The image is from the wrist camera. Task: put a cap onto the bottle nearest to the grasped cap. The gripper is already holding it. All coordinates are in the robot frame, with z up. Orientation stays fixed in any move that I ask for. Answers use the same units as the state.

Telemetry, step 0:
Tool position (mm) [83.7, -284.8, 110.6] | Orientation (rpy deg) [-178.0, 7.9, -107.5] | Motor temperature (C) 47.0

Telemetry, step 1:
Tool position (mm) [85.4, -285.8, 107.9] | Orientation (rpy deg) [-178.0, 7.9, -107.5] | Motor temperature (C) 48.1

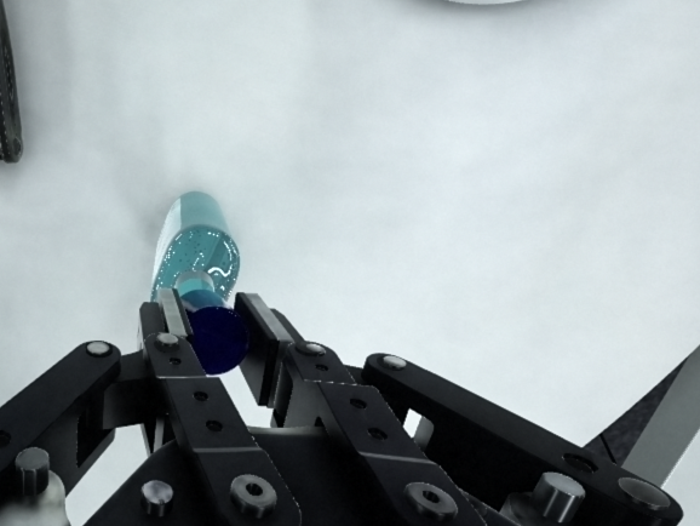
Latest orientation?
[-178.0, 7.9, -107.5]
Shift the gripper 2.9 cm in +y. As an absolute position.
[85.4, -256.8, 107.9]
